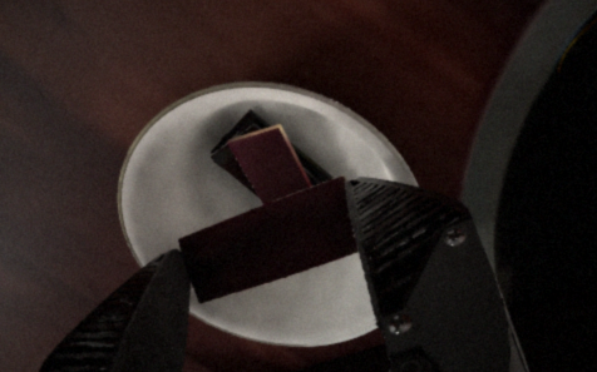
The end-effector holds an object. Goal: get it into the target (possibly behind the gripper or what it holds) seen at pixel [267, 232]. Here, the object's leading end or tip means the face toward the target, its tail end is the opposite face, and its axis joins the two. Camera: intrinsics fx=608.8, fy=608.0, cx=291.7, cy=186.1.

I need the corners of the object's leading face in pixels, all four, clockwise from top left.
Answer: [177, 236], [345, 174], [372, 247], [202, 305]

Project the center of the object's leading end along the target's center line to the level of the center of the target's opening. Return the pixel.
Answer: [281, 215]

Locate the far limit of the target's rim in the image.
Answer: [231, 327]

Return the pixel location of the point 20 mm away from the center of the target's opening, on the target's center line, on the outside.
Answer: [252, 269]

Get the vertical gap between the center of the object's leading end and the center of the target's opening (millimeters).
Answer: 15.2 mm

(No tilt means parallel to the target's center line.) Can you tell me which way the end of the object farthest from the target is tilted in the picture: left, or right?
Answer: Left

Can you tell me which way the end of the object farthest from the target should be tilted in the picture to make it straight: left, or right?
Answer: Right

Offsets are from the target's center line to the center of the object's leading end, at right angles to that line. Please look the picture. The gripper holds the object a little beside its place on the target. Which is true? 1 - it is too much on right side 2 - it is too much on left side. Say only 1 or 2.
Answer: 1

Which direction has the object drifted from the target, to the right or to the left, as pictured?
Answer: It has drifted to the right.

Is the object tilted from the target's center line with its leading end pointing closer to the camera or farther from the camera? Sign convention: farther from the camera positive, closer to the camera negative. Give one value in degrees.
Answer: 26

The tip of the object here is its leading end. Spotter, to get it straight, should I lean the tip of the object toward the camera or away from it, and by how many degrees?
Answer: Toward the camera, 26°

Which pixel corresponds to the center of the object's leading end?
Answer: [271, 241]

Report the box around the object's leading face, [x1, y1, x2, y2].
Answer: [177, 174, 372, 305]

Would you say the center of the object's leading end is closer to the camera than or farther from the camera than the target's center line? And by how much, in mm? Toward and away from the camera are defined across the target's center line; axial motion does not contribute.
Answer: Closer, 9.3 mm

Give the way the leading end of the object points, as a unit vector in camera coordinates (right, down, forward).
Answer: [0.19, -0.06, 0.98]

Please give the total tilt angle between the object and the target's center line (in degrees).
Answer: 28 degrees
